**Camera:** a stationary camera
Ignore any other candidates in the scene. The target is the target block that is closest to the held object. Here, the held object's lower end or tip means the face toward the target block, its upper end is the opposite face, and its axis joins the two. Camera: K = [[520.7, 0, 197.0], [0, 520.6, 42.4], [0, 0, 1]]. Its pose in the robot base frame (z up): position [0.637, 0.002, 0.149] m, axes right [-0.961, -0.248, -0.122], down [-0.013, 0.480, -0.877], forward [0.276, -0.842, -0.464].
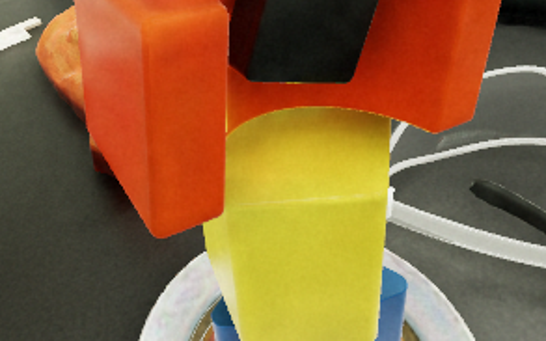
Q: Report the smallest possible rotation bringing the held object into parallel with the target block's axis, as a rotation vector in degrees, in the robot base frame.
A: [-6, 5, 0]
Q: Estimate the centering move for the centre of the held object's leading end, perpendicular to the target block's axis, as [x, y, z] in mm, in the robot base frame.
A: [-0.6, -7.2, 0.0]
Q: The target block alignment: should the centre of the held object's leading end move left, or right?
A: Right
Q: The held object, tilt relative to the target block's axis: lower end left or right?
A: Left
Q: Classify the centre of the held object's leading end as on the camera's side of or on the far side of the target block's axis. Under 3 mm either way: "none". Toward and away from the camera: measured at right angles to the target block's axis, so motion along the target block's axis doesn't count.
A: Camera's side
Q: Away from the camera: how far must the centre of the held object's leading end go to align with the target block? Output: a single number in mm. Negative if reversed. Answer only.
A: 7.1
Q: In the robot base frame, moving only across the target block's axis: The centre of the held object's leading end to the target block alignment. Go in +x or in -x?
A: -x
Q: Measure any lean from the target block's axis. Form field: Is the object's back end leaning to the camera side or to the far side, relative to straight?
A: The back end leans 5° to the far side.
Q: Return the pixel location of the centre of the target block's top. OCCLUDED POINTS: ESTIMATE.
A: [292, 132]
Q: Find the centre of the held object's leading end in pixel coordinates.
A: [283, 126]
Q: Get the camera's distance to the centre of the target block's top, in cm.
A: 10.1 cm
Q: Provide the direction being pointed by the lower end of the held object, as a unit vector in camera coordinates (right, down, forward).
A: [0.00, 0.92, 0.40]
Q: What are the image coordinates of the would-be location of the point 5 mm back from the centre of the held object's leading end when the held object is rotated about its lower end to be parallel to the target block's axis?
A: [281, 102]
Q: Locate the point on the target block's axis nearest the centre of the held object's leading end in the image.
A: [290, 102]
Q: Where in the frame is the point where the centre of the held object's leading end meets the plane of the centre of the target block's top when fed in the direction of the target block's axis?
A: [284, 158]
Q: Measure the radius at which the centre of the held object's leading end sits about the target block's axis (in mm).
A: 7.3
